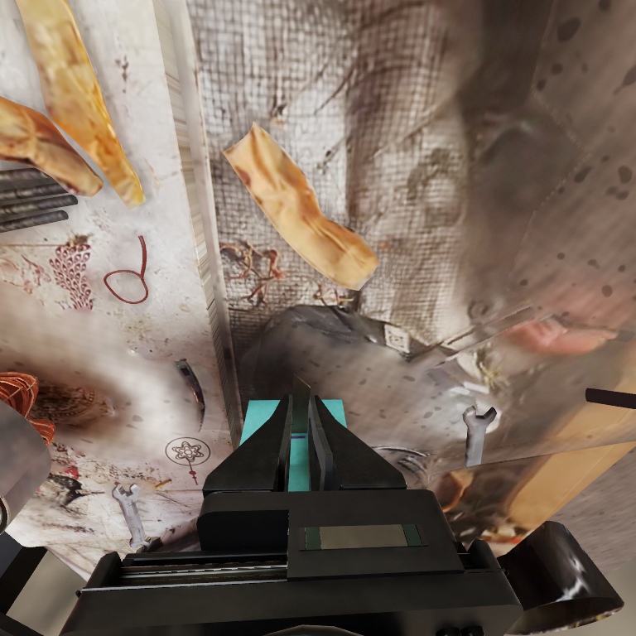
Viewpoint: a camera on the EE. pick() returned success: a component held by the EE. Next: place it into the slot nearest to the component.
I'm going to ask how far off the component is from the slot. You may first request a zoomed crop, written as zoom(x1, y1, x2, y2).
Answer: zoom(250, 360, 350, 460)
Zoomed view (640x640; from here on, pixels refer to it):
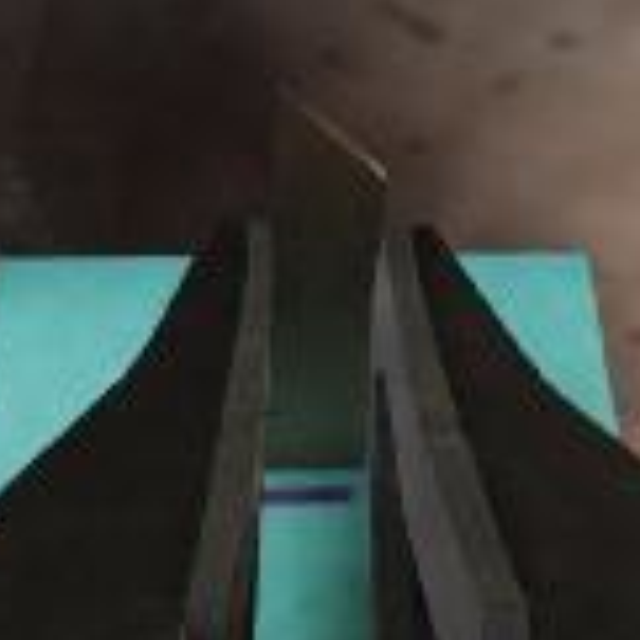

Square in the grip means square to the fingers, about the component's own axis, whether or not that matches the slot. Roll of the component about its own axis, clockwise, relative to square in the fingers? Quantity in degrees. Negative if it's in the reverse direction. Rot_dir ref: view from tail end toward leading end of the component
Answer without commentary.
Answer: 0

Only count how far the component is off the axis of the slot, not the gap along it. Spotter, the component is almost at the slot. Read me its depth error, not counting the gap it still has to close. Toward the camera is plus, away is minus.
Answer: -2.5 mm

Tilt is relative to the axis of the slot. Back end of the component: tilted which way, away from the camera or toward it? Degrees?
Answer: Toward the camera, 11°

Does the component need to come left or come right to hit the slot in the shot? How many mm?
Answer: Left, 1.8 mm

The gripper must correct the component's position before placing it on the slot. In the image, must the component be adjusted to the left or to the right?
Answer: To the left
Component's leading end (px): (306, 467)
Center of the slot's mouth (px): (289, 496)
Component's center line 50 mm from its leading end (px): (319, 195)
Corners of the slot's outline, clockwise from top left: (228, 489), (350, 487), (350, 502), (227, 505)
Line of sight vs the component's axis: 26°
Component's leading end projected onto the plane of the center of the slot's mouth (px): (306, 474)
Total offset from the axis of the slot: 3.1 mm
